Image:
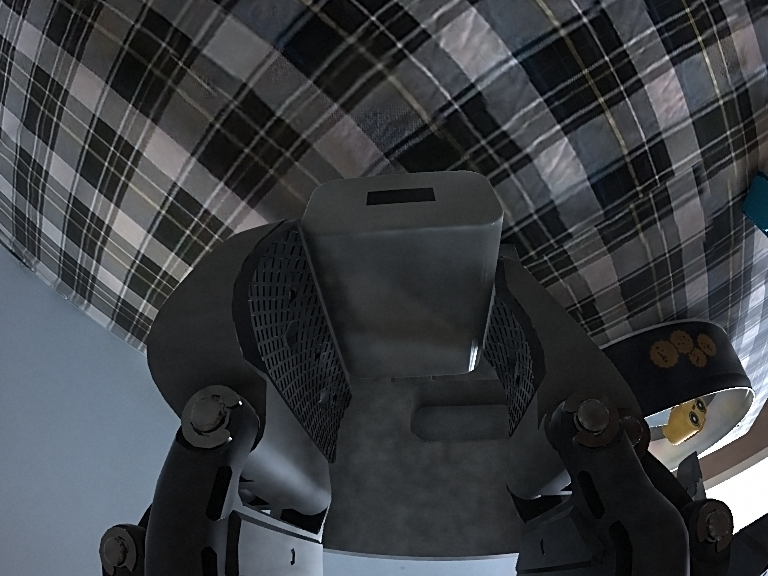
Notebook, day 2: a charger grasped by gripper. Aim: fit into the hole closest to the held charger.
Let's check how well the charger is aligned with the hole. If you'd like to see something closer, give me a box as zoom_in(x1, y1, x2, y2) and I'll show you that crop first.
zoom_in(220, 80, 660, 520)
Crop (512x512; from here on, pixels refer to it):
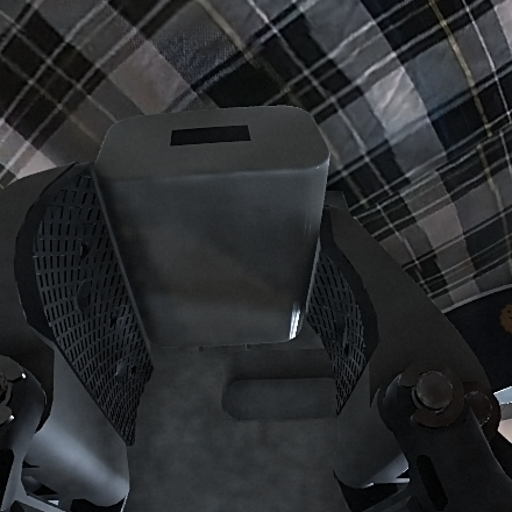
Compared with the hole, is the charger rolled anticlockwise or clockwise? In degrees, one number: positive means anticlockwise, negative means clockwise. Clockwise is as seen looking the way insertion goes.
4
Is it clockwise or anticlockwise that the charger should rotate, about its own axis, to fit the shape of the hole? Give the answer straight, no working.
Clockwise
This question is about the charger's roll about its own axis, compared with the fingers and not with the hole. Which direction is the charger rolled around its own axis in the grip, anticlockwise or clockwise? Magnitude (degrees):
0°
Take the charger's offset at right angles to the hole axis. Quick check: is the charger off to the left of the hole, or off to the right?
It's off to the left.
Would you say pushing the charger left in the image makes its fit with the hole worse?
Yes
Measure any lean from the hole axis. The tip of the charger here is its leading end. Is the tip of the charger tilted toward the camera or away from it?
away
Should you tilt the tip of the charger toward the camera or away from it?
toward
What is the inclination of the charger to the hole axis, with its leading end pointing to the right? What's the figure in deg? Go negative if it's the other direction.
-1
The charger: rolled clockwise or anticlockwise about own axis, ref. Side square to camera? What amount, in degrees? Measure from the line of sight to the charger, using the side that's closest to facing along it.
Clockwise, 1°
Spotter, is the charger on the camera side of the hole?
No
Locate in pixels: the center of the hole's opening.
x=291, y=383
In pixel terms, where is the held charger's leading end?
x=225, y=343
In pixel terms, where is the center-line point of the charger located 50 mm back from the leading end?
x=215, y=200
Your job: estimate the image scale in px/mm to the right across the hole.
3.5
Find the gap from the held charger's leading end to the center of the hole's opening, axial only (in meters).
0.0082 m
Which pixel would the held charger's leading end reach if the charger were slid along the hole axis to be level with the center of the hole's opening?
x=226, y=358
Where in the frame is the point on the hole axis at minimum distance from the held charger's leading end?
x=294, y=368
